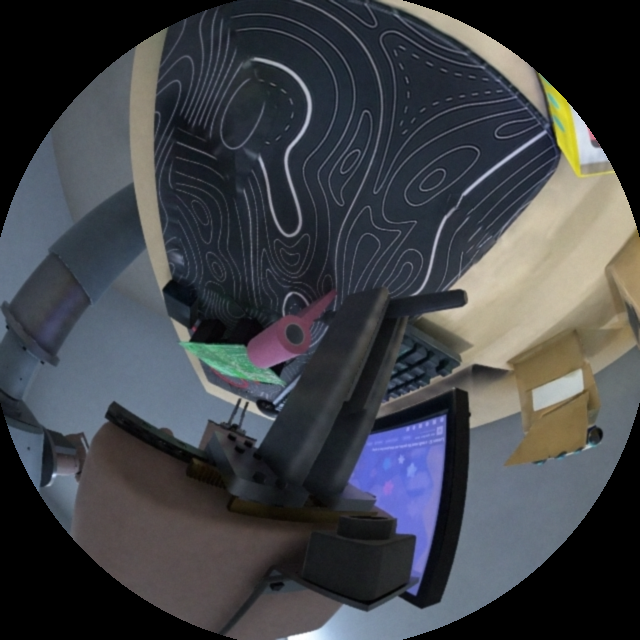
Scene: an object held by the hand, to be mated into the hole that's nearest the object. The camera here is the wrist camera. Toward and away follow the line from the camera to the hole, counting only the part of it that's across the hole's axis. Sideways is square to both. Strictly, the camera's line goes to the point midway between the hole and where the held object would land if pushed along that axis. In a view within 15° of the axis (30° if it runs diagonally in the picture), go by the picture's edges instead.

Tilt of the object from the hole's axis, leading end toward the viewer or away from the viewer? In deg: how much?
Away, 12°
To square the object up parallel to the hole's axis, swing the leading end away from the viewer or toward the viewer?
Toward
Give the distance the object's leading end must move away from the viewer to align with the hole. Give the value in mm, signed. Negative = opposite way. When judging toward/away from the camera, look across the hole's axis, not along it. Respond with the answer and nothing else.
-2
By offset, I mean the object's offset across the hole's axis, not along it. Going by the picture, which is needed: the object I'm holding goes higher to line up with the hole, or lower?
lower
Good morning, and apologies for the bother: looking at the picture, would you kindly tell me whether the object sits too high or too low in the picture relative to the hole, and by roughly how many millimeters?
Too high, by 2 mm
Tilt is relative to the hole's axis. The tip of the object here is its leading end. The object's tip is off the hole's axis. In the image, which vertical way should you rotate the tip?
Down
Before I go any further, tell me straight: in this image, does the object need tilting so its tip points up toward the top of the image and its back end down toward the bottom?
No
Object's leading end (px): (312, 320)
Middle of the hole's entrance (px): (294, 334)
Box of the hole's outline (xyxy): [285, 324, 303, 344]
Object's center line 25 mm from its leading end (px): (336, 317)
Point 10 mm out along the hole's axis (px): (302, 329)
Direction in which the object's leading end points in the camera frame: [-0.58, 0.09, 0.81]
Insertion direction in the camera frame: [-0.63, 0.35, 0.70]
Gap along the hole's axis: 21 mm
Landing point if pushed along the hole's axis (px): (295, 330)
